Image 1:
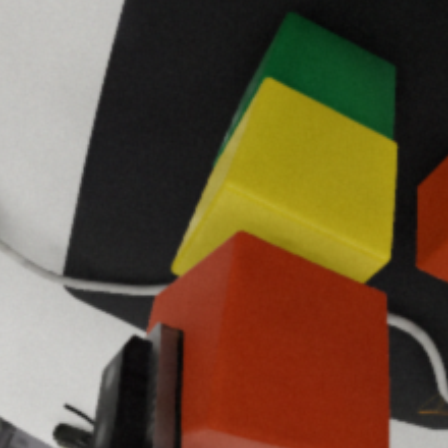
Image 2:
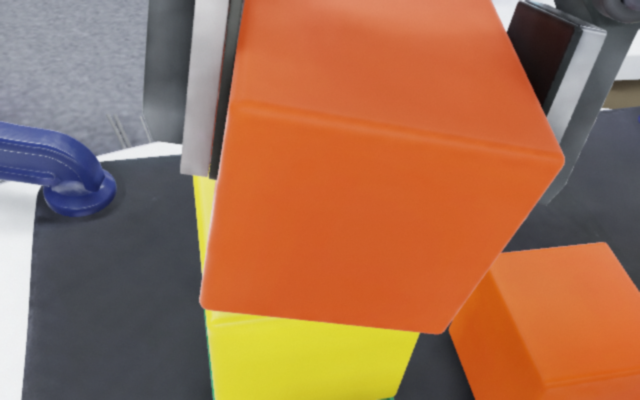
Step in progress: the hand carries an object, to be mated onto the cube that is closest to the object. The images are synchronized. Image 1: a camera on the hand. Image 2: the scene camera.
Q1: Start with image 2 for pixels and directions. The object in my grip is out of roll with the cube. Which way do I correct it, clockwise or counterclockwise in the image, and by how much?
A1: Counterclockwise, by 10.5°.

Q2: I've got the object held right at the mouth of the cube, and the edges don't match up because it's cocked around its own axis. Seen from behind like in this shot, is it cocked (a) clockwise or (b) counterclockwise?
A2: a

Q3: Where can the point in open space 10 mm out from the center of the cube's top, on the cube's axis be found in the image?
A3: (307, 194)

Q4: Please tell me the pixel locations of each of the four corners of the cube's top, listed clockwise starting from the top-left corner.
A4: (191, 161), (375, 146), (437, 296), (207, 328)

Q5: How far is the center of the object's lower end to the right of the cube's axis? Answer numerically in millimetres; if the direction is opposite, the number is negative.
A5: 4

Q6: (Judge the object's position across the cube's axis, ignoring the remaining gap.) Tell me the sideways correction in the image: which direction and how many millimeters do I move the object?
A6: Left, 4 mm

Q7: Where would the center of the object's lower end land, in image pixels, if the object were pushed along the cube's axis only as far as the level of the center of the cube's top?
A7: (320, 242)

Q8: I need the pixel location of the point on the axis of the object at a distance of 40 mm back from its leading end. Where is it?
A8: (373, 86)

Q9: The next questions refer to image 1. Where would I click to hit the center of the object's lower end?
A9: (266, 295)

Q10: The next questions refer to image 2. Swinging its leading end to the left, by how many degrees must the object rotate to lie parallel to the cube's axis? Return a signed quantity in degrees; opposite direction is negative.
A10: -8.5

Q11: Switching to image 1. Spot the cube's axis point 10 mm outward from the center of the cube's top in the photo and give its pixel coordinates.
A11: (263, 298)

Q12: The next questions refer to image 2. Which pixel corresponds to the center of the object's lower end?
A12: (321, 230)

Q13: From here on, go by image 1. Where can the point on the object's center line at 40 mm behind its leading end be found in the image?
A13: (251, 427)

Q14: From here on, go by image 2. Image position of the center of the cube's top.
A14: (304, 223)

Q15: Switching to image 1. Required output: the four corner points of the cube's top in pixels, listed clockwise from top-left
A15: (223, 182), (393, 261), (306, 333), (168, 273)

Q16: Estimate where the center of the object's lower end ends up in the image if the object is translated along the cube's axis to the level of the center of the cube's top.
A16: (269, 283)

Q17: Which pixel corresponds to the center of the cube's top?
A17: (271, 270)

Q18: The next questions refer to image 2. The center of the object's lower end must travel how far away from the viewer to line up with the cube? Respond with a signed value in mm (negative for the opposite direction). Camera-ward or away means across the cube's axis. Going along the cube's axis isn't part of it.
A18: 5

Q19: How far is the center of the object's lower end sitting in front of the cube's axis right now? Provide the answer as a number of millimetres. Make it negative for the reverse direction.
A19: 5

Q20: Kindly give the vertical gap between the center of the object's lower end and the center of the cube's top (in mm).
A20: 5 mm

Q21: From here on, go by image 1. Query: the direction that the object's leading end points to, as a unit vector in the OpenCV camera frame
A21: [0.11, -0.65, 0.75]

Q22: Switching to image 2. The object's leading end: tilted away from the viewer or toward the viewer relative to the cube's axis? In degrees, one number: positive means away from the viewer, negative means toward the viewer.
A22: -0.8

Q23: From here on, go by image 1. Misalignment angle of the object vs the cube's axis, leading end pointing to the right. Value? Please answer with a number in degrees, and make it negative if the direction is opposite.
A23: -7.6

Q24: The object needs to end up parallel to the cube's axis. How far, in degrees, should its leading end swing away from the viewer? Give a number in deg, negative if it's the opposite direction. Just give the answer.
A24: 4.0

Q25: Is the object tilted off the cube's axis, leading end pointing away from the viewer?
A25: No
